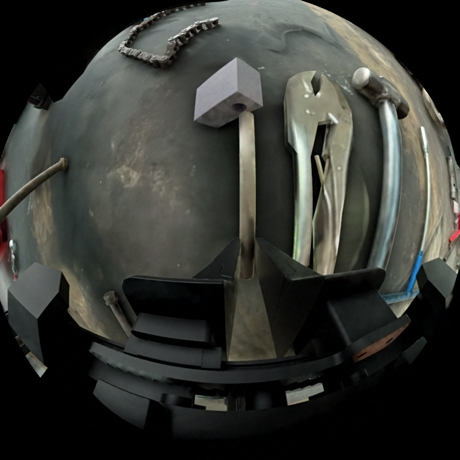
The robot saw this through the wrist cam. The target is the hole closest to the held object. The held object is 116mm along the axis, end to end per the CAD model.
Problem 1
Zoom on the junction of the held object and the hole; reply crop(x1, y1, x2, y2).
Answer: crop(190, 60, 290, 160)
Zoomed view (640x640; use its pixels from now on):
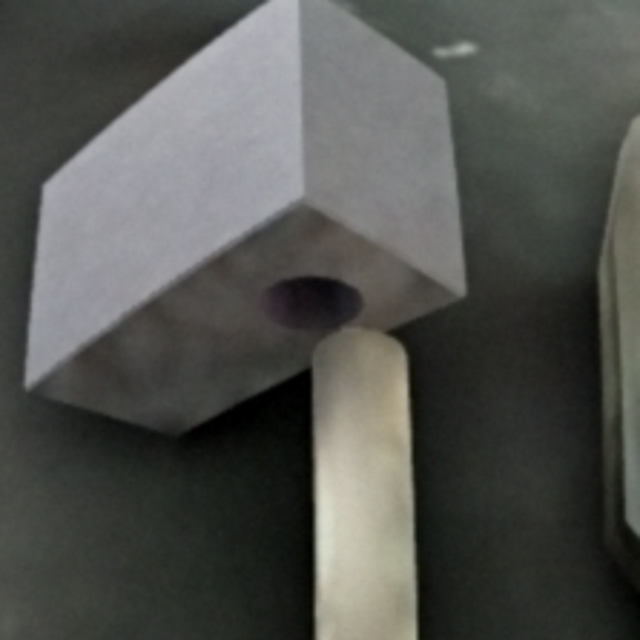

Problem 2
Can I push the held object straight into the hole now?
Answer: No. Move the held object 5.0 mm to the left and 5.9 mm toward the viewer. Then push it straight in.
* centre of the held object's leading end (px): (358, 345)
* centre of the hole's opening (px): (311, 304)
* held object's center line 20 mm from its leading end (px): (363, 501)
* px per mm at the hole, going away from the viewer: 4.9
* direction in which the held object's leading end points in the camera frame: [0.00, -0.99, -0.15]
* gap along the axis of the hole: 1.9 mm
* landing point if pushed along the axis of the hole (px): (358, 331)
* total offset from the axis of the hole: 7.8 mm
